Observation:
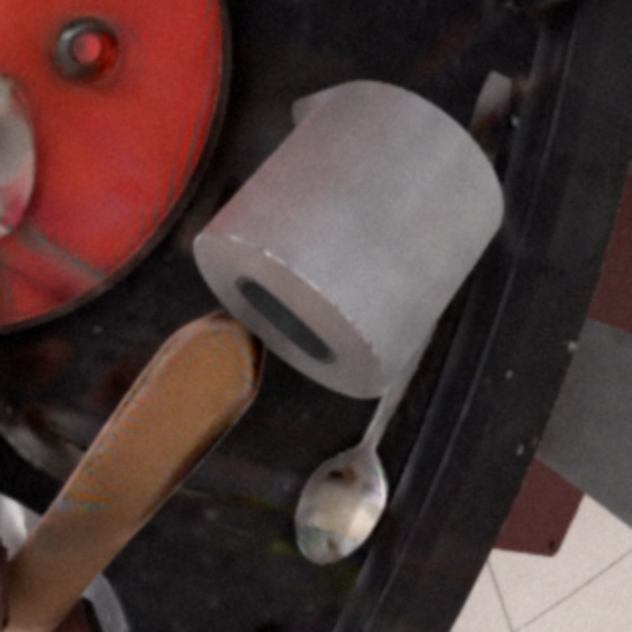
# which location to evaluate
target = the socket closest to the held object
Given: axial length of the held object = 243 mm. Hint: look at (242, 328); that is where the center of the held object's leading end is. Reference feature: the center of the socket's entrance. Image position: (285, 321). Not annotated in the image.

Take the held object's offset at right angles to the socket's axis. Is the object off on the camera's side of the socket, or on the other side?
the other side
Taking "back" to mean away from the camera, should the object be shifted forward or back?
forward
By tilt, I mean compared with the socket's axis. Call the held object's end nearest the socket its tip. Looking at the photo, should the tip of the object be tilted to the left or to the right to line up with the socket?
To the right.
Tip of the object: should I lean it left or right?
Right.
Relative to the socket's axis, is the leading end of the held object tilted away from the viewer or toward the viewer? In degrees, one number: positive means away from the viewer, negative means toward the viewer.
+1
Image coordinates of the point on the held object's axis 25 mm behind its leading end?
(185, 402)
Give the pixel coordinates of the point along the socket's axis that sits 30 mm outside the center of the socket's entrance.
(209, 411)
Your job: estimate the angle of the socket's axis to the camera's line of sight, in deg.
72°
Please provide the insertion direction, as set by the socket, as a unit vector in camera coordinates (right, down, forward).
[0.65, -0.74, 0.18]
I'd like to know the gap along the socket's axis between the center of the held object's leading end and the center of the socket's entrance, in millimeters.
6 mm
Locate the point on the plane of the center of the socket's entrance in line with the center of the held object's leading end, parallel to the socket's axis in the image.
(255, 312)
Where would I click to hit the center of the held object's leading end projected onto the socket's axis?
(271, 337)
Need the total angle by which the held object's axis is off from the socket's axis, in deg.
3°
